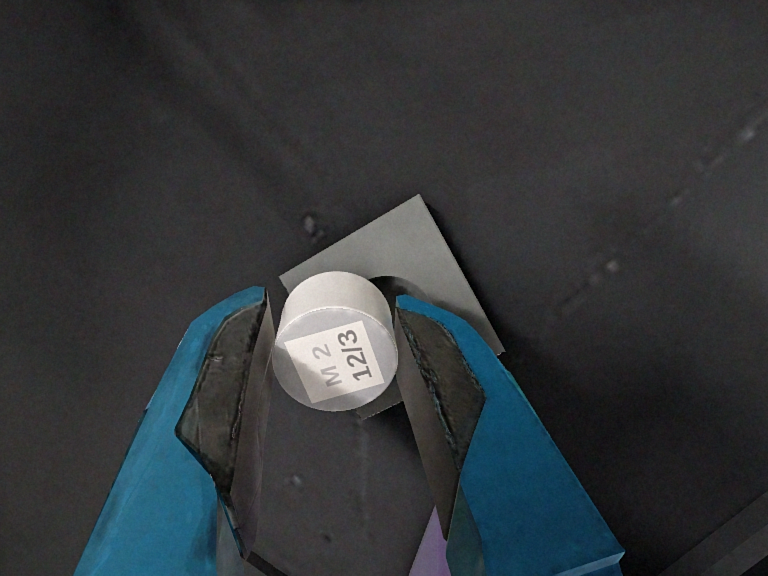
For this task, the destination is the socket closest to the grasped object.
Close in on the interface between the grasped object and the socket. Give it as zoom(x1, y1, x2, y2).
zoom(240, 140, 500, 400)
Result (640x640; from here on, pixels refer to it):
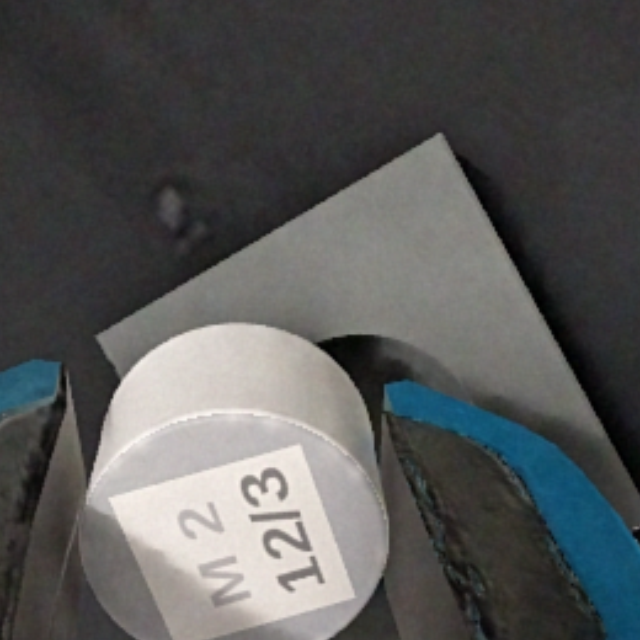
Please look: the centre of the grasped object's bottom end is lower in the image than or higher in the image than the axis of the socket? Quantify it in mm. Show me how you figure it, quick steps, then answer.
Leading end at (239, 447), socket at (361, 459)
Gap along the axis ≈ 19.1 mm
Pushed straight in, it lands at (267, 423)
Its miss has a component of 33.4 px toward the top of the picture
Scale that way ≈ 5.64 px/mm
Offset = 33.4 / 5.64 = 5.9 mm
So: 5.9 mm higher
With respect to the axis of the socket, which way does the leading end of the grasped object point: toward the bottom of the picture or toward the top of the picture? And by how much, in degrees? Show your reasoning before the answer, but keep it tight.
Leading end at (239, 447)
20 mm back along its center line: (237, 519)
If it were straight, that would be at (200, 480)
The difference has a component of 40.1 px toward the bottom of the picture
At about 7.27 px/mm, that's 40.1 / 7.27 = 5.5 mm
Its rear end leans asin(5.5 / 20) = 16° that way, so its leading end points toward the top of the picture
So: 16° up
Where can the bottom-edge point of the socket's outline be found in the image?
(361, 581)
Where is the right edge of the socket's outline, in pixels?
(489, 464)
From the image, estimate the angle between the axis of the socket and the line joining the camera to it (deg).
15
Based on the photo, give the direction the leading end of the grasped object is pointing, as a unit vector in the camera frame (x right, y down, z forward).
[-0.10, -0.40, 0.91]
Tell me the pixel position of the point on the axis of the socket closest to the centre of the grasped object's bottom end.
(345, 488)
